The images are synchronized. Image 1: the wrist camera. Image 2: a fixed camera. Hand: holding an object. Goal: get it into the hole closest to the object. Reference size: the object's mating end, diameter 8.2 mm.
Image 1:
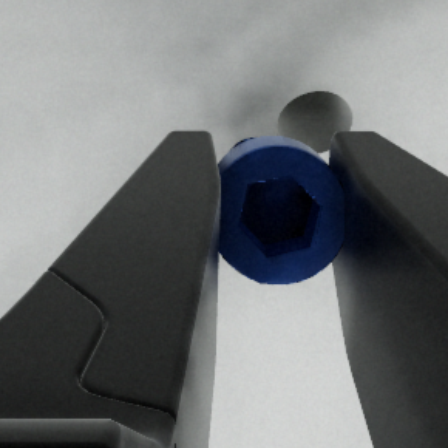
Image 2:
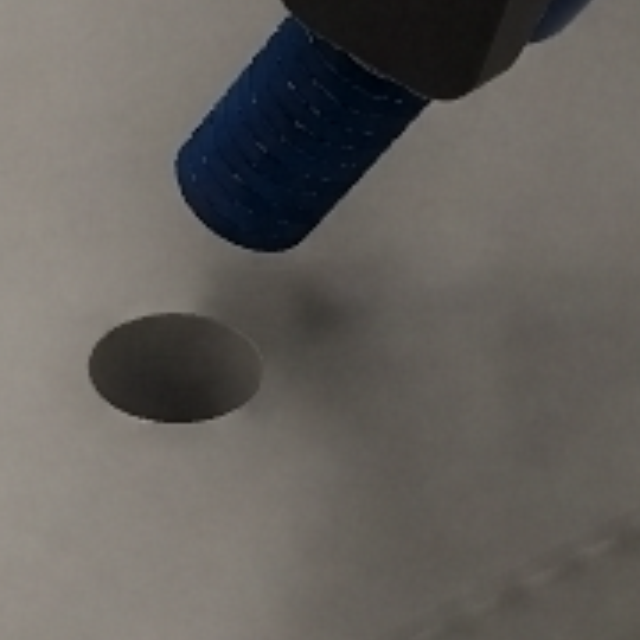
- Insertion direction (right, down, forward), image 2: [0.05, 0.70, 0.71]
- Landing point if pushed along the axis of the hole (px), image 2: (236,278)
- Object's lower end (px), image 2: (241,194)
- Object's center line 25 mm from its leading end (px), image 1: (275,208)
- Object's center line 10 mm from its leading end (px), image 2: (343,77)
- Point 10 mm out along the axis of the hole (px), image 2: (182,207)
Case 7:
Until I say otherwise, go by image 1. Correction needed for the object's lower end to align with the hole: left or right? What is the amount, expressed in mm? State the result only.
Right, 8.3 mm
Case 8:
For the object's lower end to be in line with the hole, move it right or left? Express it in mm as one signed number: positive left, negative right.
-8.3
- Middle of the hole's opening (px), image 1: (315,123)
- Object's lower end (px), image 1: (256,171)
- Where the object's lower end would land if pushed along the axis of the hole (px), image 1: (248,143)
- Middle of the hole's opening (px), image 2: (176,365)
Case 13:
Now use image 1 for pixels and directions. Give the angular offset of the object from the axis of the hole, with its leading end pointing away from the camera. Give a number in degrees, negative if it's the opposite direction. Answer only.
+30
